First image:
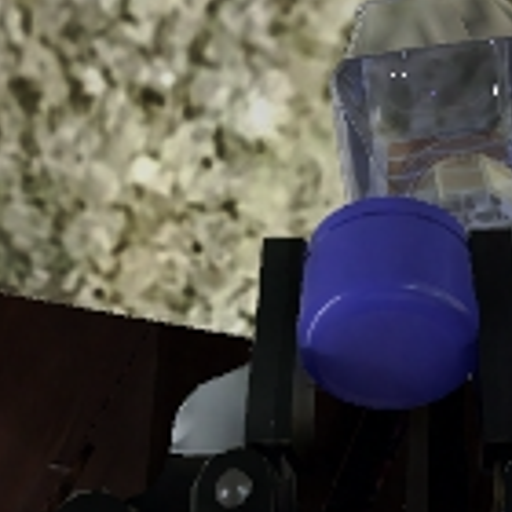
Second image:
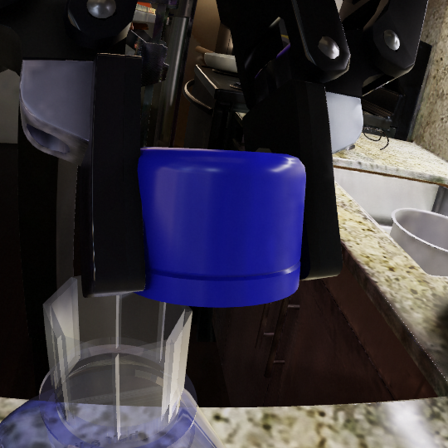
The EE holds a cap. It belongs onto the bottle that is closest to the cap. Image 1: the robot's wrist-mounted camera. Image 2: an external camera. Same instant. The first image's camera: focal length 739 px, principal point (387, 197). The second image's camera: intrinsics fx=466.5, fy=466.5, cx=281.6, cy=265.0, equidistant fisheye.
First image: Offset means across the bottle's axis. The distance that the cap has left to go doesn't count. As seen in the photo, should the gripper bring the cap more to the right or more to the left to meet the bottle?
It should bring it more to the right.
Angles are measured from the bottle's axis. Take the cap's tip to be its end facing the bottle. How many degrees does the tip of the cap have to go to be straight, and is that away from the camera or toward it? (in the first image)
16°, away from the camera
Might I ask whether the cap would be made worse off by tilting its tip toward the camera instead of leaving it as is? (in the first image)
Yes
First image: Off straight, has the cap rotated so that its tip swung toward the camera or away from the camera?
Toward the camera
